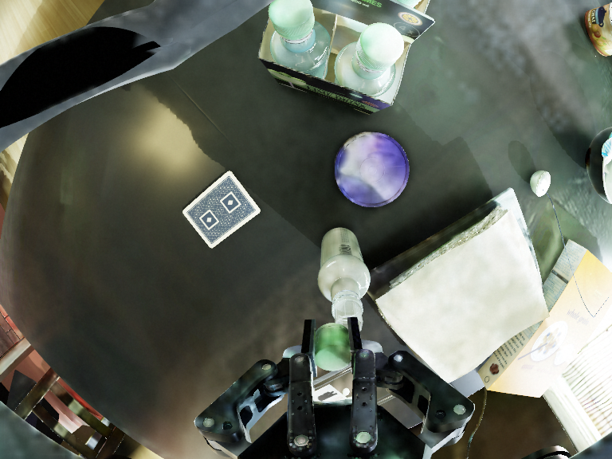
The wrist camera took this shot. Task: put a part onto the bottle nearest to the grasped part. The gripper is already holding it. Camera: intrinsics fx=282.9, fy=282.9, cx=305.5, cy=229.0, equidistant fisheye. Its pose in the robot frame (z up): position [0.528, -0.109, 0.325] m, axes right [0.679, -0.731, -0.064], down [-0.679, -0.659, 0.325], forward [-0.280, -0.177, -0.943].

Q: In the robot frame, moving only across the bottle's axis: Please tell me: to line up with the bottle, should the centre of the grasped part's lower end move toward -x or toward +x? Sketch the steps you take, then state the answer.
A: Move to the right ≈ 12.2 mm, along [0.76, -0.65, 0.00]
Move away from the viewer ≈ -2.9 mm, along [-0.65, -0.76, 0.00]
x: 12.2 × 0.76 + -2.9 × -0.65 = 11.2 mm
So: +x
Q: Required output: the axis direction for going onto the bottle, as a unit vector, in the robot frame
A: [0.00, 0.00, -1.00]
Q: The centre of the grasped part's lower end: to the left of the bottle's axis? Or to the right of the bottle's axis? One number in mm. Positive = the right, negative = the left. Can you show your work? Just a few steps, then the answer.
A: Leading end at x=332, y=336, bottle at x=348, y=325
Gap along the axis ≈ 7.3 mm
Pushed straight on, it lands at x=332, y=330
Its miss has a component of 16.9 px to the left
Scale that way ≈ 1.39 px/mm
Offset = 16.9 / 1.39 = 12.2 mm
So: -12.2
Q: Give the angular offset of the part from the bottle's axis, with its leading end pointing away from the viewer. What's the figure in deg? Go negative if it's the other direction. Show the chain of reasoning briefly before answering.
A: If it were straight, the part would be seen about 41° from end-on
It's seen about 41° from end-on
Its tail end leans 41 - 41 = 0°
So: 0
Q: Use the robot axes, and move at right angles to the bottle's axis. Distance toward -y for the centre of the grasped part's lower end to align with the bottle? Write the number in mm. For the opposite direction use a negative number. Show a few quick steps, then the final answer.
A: Move to the right ≈ 12.2 mm, along [0.76, -0.65, 0.00]
Move away from the viewer ≈ -2.9 mm, along [-0.65, -0.76, 0.00]
y: 12.2 × -0.65 + -2.9 × -0.76 = -5.7 mm
So: 5.7
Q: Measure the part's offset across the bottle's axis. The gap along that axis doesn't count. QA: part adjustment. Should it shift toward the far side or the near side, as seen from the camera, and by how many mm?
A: Near side, 2.9 mm
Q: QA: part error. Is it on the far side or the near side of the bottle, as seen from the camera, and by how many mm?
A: Far side, 2.9 mm
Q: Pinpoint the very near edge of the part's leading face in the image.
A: x=331, y=322
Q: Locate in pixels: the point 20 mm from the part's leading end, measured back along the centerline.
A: x=332, y=355
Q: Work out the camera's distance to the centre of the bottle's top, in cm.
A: 20.8 cm
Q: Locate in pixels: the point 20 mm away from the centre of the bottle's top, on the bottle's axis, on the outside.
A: x=350, y=344
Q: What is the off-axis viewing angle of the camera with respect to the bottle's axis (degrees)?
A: 39°
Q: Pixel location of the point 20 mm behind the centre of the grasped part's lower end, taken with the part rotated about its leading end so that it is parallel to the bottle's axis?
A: x=332, y=355
